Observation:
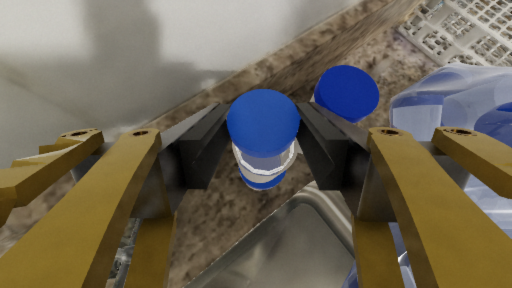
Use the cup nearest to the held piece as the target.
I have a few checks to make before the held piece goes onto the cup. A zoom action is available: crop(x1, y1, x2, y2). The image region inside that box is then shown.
crop(190, 70, 350, 230)
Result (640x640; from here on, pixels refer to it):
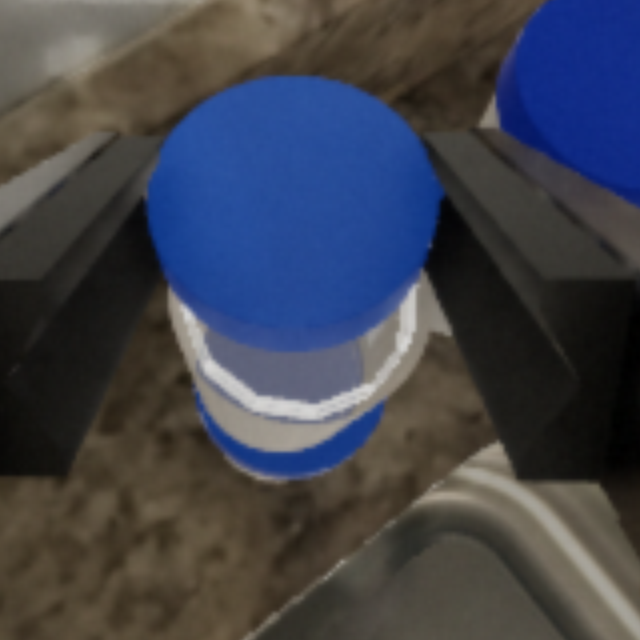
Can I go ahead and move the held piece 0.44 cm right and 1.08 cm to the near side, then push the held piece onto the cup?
Not yet. Tilt the held piece's rear end 5° right and 4° to the near side, pivoting on its leading end. Then make that move, and guide it straight on.
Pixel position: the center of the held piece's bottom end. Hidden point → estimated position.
(291, 223)
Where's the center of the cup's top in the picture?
(301, 295)
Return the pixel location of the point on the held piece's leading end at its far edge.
(319, 113)
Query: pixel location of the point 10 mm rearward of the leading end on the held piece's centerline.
(291, 192)
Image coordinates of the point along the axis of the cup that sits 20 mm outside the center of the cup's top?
(314, 250)
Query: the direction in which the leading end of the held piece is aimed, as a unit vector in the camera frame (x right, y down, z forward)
[0.03, 0.40, 0.92]
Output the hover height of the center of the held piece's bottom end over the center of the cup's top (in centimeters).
0.33
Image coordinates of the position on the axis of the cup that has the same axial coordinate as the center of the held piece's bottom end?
(302, 288)
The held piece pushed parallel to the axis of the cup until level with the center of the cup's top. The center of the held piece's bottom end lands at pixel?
(289, 231)
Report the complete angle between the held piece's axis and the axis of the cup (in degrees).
7
